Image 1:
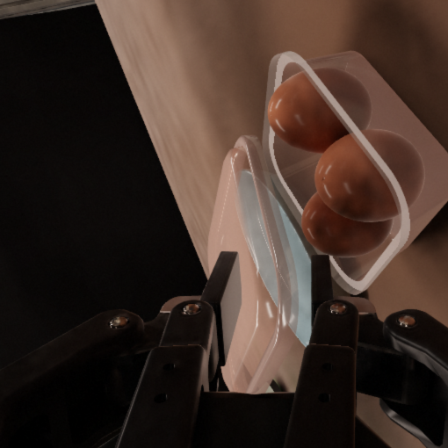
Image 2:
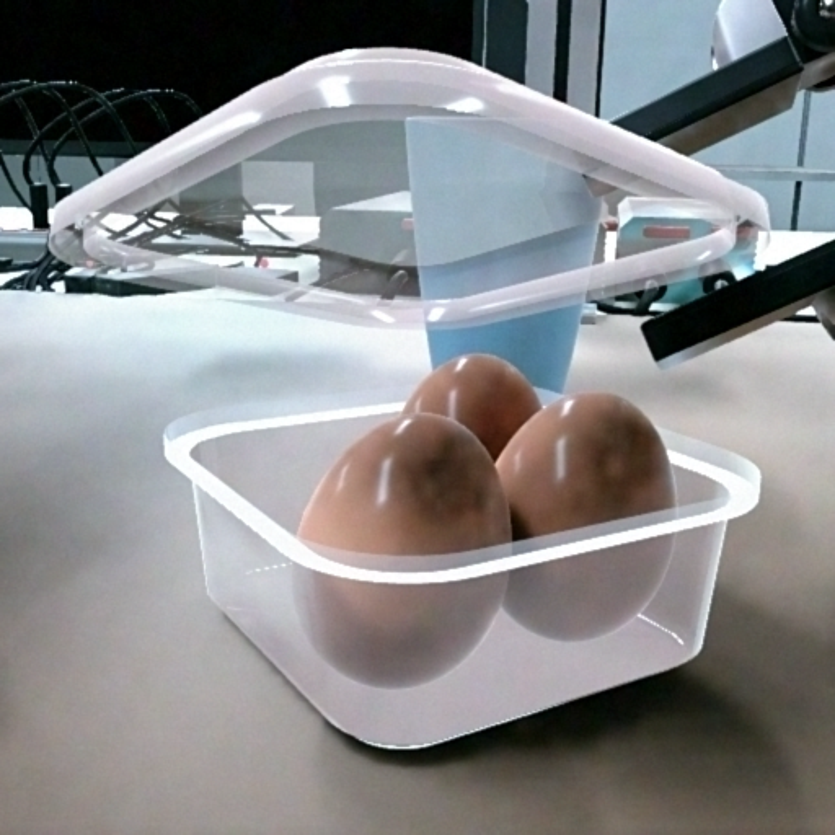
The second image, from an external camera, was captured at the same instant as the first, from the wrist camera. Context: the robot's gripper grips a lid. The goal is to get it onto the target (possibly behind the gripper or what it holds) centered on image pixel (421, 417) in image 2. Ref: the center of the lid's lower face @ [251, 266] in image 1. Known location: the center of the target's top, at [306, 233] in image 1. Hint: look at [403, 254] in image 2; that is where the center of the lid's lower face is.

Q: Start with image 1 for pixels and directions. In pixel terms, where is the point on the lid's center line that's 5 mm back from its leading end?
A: [241, 267]
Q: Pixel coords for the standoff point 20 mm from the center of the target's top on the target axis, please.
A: [270, 250]
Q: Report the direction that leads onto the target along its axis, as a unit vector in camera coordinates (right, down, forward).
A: [0.86, -0.36, 0.37]
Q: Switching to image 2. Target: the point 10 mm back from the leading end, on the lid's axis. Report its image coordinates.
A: [404, 199]
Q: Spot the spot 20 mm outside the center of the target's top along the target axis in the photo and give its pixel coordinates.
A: [423, 311]
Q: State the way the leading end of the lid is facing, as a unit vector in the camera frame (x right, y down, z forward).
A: [-0.01, 0.99, -0.13]
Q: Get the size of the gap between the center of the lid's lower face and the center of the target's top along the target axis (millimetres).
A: 30.6
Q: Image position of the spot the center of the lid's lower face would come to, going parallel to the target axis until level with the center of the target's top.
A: [401, 422]
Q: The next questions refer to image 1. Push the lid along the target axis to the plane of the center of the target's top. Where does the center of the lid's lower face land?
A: [305, 239]
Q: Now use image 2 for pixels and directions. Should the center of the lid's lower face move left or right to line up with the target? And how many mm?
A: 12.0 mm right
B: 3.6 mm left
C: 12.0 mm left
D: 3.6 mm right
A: D
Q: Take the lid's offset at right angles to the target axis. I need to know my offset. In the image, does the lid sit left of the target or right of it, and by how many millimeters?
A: Left of it, 3.6 mm
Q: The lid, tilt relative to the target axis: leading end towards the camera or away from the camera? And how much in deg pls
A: 22° towards
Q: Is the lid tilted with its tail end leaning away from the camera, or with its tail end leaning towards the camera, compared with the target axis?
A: Away
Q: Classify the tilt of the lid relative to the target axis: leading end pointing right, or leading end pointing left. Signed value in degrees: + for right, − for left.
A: 0
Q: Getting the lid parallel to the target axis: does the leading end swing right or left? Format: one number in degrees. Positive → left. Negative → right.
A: 0
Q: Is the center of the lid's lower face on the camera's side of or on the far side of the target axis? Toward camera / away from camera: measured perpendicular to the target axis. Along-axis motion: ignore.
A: Camera's side
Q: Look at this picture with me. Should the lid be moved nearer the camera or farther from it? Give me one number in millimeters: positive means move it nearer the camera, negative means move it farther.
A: -3.5 mm
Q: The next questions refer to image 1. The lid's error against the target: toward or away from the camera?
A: Away
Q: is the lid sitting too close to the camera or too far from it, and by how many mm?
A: too far from the camera, 4.3 mm
